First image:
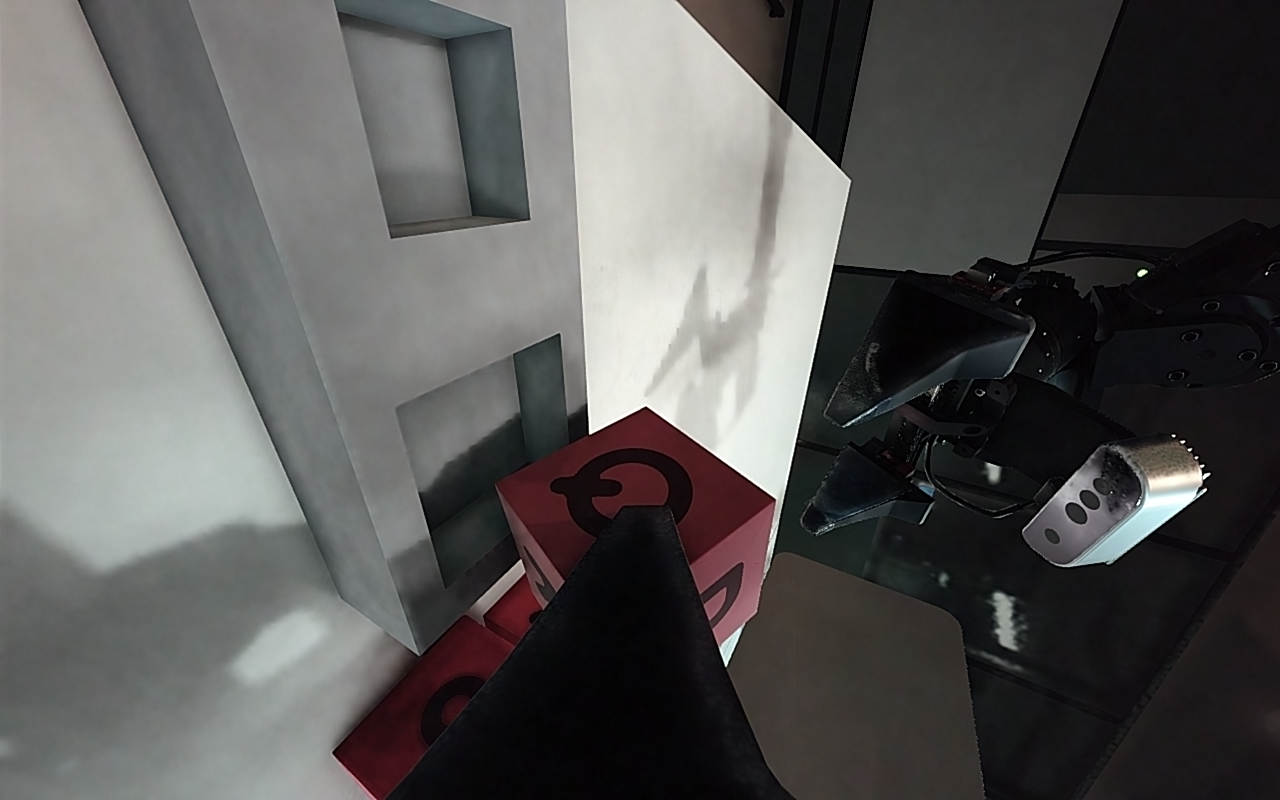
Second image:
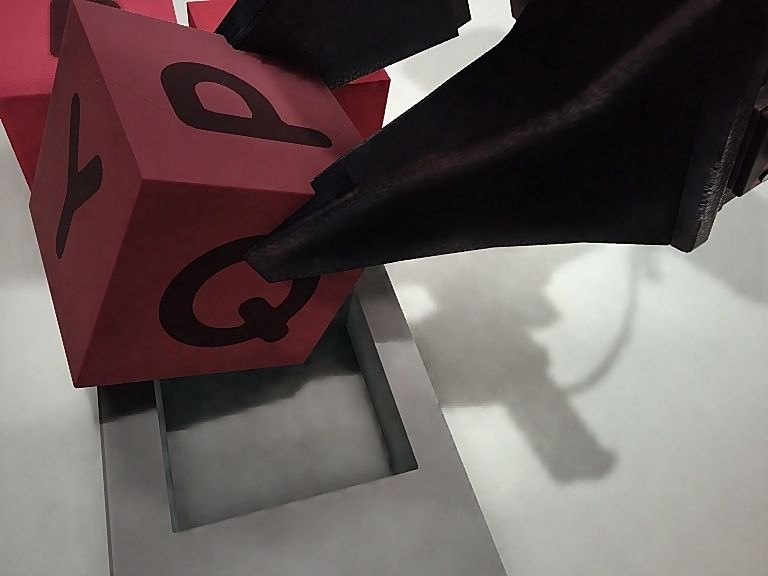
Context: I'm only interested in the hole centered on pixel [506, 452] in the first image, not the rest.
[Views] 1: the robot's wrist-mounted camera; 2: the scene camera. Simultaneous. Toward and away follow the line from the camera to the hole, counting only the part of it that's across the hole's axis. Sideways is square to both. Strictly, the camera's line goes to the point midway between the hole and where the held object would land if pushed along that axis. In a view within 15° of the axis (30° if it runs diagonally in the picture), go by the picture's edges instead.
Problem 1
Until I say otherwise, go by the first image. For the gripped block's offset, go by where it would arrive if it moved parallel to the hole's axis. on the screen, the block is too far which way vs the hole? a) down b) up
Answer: a
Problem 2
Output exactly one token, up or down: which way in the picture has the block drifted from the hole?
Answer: down
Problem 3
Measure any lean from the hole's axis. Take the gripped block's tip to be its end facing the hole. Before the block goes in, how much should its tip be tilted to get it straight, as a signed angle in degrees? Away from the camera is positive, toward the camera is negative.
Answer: -13°
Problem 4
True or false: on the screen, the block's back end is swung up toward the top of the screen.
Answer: False
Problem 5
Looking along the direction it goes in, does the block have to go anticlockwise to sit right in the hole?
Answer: No
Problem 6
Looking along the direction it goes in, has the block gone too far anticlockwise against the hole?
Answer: Yes
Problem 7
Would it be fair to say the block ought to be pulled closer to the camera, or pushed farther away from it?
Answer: pulled
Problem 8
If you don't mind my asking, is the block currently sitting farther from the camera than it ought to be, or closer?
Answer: farther
